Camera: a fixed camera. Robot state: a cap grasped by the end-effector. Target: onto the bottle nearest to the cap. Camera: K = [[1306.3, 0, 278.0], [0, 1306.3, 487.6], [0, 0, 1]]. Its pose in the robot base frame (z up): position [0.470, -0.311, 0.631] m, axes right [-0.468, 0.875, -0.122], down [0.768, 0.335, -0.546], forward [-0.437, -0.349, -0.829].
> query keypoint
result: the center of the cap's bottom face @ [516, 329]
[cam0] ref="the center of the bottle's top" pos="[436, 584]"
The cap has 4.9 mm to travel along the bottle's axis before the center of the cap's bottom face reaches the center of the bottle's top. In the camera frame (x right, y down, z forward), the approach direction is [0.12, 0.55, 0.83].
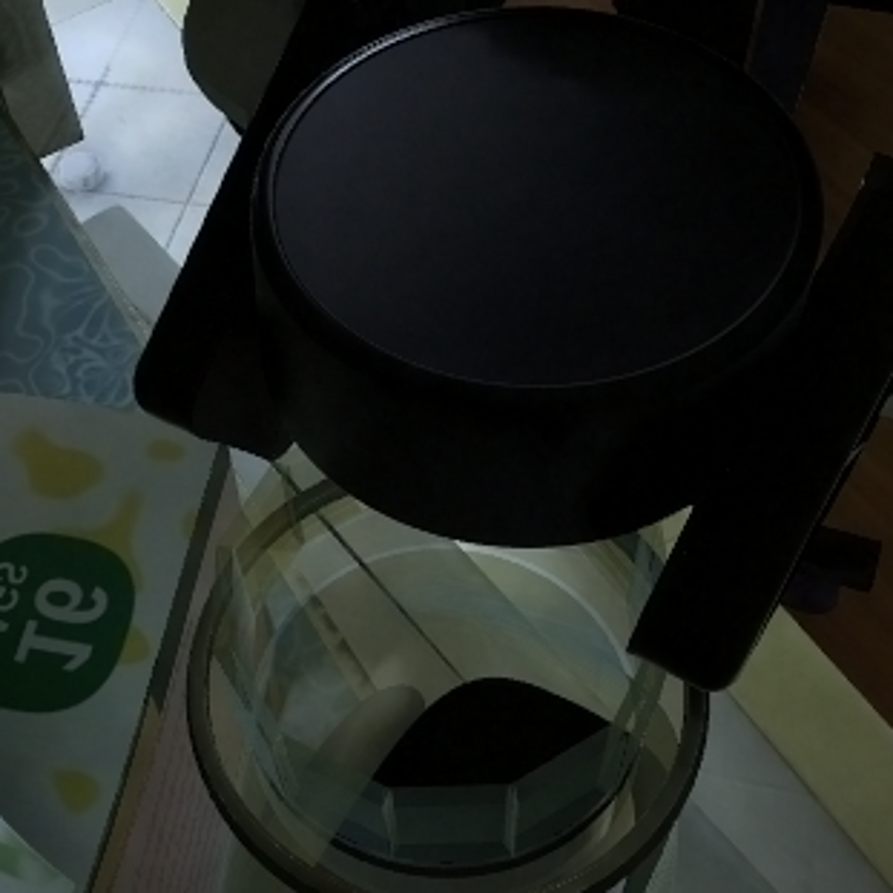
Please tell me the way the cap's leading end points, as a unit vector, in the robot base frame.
[0.00, -0.02, -1.00]

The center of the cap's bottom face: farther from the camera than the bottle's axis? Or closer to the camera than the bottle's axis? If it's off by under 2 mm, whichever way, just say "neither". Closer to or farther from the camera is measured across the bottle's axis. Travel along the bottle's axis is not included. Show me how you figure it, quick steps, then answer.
Leading end at [516, 329], bottle at [436, 584]
Gap along the axis ≈ 4.9 mm
Pushed straight on, it lands at [514, 368]
Its miss has a component of 216.6 px farther from the camera
Scale that way ≈ 10.57 px/mm
Offset = 216.6 / 10.57 = 20.5 mm
=> farther

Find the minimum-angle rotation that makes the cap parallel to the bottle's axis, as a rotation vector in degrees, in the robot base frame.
[1, 0, 0]

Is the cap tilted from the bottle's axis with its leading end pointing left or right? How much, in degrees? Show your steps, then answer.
Leading end at [516, 329]
10 mm back along its center line: [523, 241]
If it were straight, that would be at [520, 241]
The difference has a component of 3.1 px right
At about 13.92 px/mm, that's 3.1 / 13.92 = 0.2 mm
Its top leans asin(0.2 / 10) = 1° that way, so its leading end points left
=> 1° left

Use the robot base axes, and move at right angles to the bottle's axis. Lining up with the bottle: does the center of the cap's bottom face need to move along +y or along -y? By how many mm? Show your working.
Move right ≈ -5.9 mm, along [-0.39, 0.92, 0.00]
Move farther from the camera ≈ -20.5 mm, along [-0.92, -0.39, 0.00]
y: -5.9 × 0.92 + -20.5 × -0.39 = 2.6 mm
=> 2.6 mm +y

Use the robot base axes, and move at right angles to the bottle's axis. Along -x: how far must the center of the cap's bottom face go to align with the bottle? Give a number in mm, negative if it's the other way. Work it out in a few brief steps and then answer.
Move right ≈ -5.9 mm, along [-0.39, 0.92, 0.00]
Move farther from the camera ≈ -20.5 mm, along [-0.92, -0.39, 0.00]
x: -5.9 × -0.39 + -20.5 × -0.92 = 21.2 mm
=> -21.2

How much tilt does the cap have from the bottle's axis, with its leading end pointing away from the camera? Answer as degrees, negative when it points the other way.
0

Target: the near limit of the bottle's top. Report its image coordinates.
[430, 810]

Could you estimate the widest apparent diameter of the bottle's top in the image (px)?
464

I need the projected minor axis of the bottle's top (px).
407

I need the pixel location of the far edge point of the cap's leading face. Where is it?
[514, 150]

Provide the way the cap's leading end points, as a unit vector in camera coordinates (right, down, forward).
[0.10, 0.54, 0.83]
